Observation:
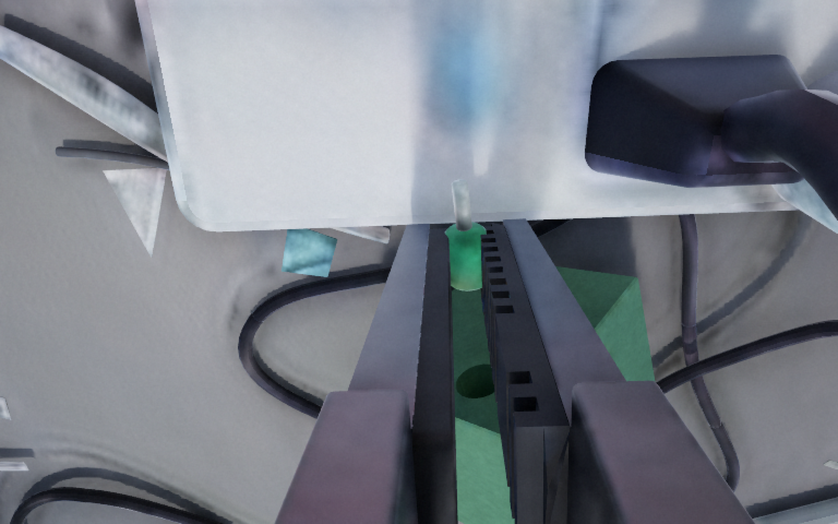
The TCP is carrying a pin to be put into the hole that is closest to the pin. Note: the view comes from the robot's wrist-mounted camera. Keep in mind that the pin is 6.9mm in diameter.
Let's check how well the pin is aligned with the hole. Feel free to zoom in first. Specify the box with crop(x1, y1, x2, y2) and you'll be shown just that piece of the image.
crop(300, 150, 620, 470)
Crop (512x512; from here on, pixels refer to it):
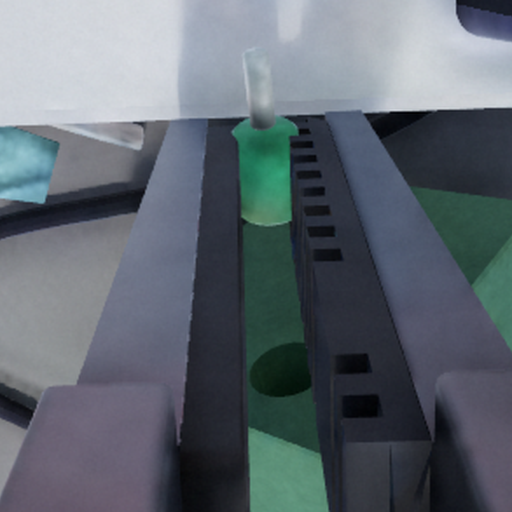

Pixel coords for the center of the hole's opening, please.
(288, 368)

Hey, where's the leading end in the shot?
(272, 210)

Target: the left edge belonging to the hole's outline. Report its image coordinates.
(249, 380)

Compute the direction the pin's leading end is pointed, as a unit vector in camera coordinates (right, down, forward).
[0.13, 0.88, 0.45]

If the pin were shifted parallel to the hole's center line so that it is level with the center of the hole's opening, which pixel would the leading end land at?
(319, 361)

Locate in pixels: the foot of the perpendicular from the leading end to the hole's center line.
(238, 219)

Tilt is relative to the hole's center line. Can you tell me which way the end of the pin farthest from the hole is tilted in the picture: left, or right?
Right

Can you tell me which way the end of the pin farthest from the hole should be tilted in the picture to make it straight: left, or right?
Left

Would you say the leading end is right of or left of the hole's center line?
right

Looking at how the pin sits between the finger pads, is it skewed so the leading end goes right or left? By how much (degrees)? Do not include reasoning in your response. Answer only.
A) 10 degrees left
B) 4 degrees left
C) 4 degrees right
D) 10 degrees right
C
